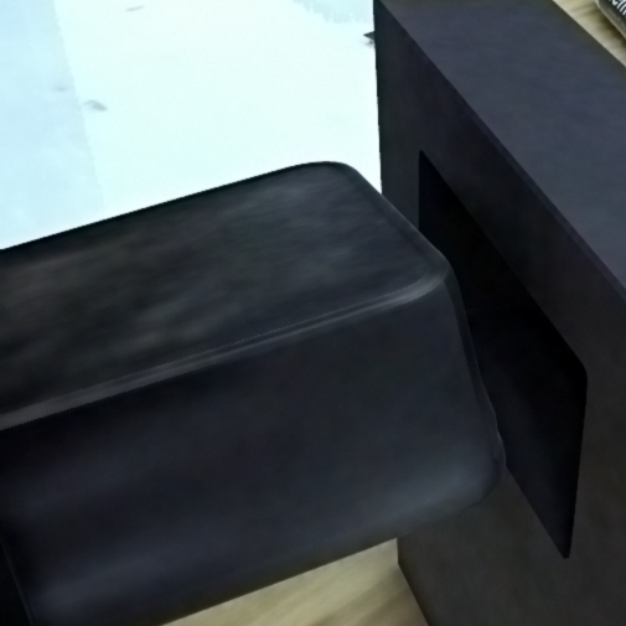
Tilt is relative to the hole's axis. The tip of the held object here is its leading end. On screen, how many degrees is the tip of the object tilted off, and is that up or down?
8°, up

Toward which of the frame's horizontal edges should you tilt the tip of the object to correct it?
Toward the bottom edge

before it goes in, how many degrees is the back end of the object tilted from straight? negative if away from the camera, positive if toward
-5°

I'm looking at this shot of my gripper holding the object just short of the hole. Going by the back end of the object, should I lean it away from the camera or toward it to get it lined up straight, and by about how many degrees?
Toward the camera, 5°

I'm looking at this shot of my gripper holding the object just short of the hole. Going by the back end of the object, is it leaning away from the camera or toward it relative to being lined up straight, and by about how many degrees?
Away from the camera, 5°

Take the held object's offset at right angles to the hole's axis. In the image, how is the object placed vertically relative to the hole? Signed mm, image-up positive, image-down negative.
+6 mm
